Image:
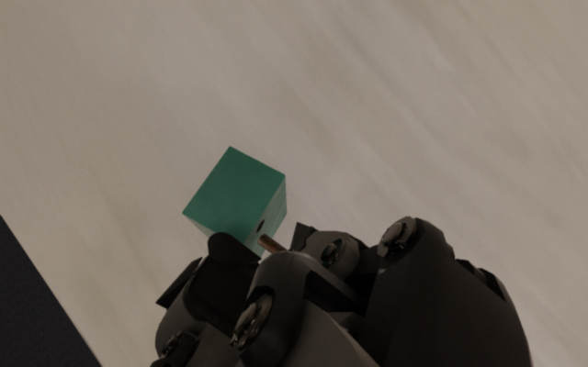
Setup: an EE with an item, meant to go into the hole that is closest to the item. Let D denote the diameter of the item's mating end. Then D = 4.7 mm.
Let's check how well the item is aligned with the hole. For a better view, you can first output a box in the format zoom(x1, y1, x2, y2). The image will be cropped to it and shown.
zoom(230, 190, 330, 290)
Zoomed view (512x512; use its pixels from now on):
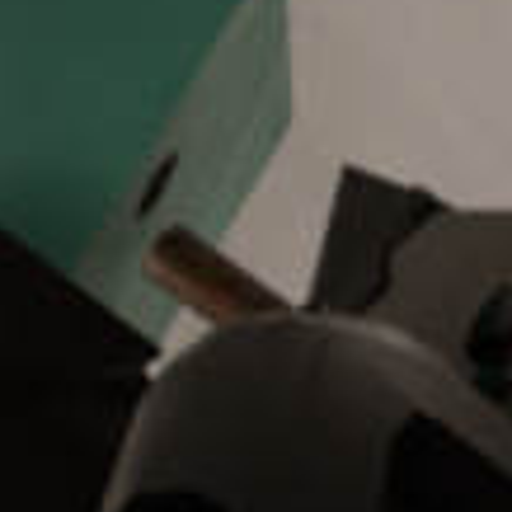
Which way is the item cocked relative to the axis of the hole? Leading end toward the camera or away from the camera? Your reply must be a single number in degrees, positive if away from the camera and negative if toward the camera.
3.6
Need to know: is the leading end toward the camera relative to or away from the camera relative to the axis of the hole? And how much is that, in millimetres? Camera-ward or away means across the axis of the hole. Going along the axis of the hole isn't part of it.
toward, 0.8 mm
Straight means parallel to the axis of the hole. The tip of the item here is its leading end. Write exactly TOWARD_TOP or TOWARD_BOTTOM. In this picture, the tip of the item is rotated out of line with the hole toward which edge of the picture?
TOWARD_TOP
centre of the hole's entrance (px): (157, 185)
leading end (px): (158, 246)
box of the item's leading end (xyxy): [139, 221, 177, 271]
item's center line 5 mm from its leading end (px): (208, 282)
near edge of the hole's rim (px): (151, 181)
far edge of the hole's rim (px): (162, 189)
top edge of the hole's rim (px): (174, 155)
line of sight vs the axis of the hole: 78.3°
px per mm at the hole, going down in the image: 12.6
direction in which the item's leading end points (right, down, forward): [-0.81, -0.53, 0.25]
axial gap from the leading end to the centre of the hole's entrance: 2.7 mm
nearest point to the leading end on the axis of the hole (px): (185, 201)
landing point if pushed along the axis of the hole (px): (129, 229)
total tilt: 7.1°
